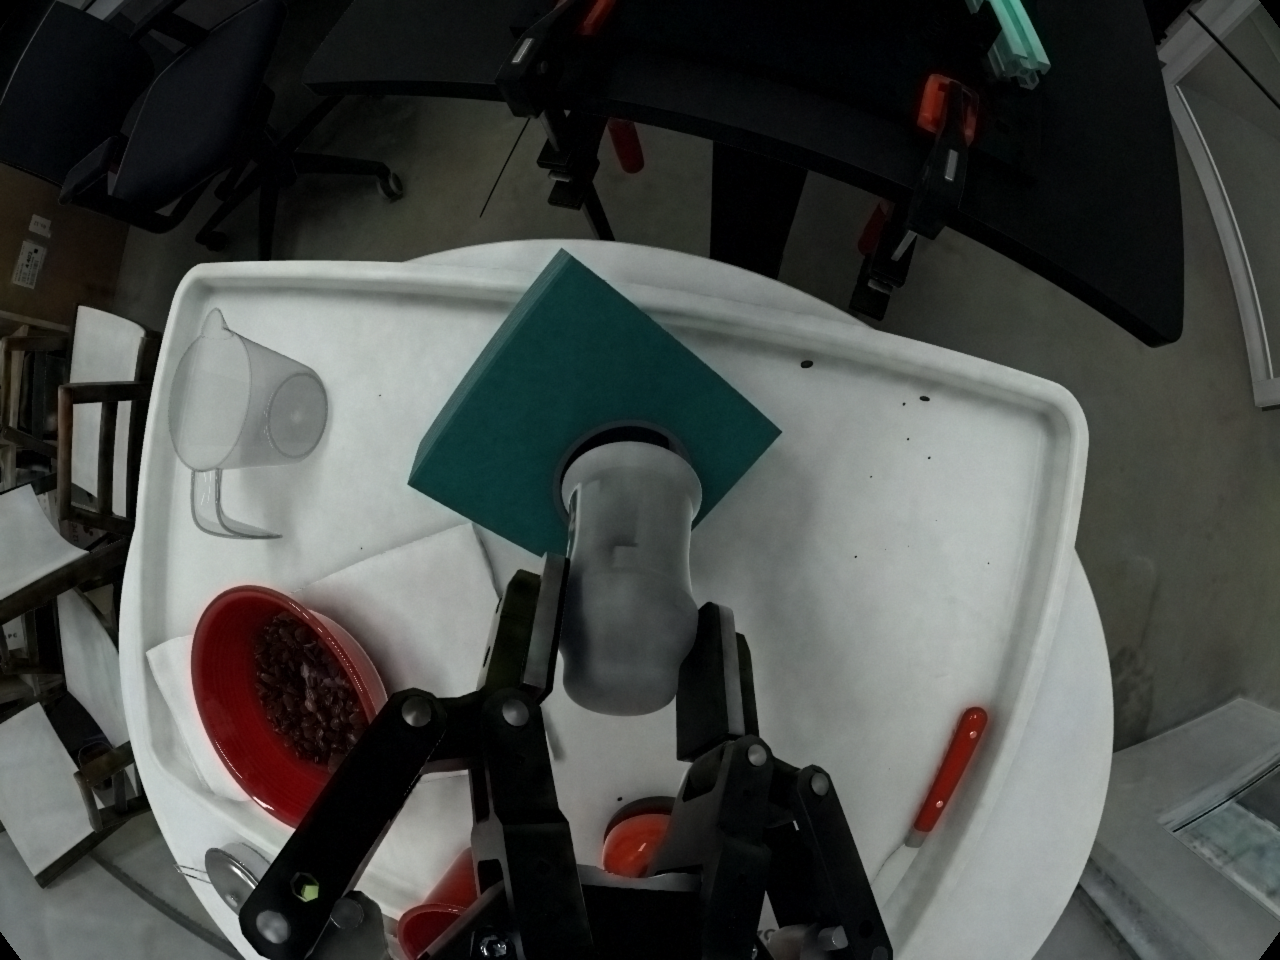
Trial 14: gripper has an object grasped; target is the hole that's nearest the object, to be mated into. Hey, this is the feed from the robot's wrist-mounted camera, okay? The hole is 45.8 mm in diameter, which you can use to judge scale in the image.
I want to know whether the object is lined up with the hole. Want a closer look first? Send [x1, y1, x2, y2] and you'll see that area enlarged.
[430, 310, 990, 870]
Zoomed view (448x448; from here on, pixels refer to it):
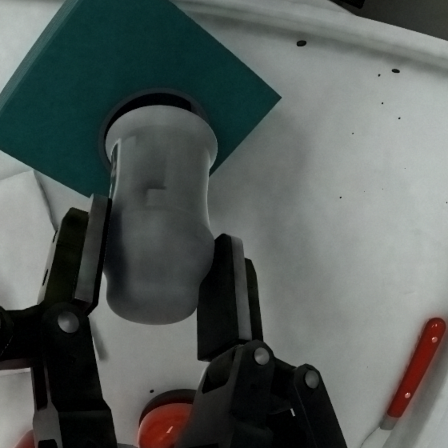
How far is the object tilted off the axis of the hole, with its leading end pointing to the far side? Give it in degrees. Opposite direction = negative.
-9
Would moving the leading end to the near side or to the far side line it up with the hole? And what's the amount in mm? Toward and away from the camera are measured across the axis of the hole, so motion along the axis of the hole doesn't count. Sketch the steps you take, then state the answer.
Leading end at (161,146), hole at (155,140)
Gap along the axis ≈ 15.1 mm
Pushed straight in, it lands at (153,129)
Its miss has a component of 11.6 px to the near side
Scale that way ≈ 1.96 px/mm
Offset = 11.6 / 1.96 = 5.9 mm
So: 5.9 mm to the far side
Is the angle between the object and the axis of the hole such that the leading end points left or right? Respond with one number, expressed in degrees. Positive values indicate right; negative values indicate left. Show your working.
Leading end at (161,146)
50 mm back along its center line: (154,255)
If it were straight, that would be at (196,228)
The difference has a component of 50.2 px left
At about 3.14 px/mm, that's 50.2 / 3.14 = 16.0 mm
Its rear end leans asin(16.0 / 50) = 19° that way, so its leading end points right
So: 19
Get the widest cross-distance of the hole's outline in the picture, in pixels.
104
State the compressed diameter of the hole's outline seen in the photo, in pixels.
88
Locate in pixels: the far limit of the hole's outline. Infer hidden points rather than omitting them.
(171,179)
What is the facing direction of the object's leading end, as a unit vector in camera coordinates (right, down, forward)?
[0.03, -0.70, 0.72]
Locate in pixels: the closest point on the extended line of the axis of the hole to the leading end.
(162,159)
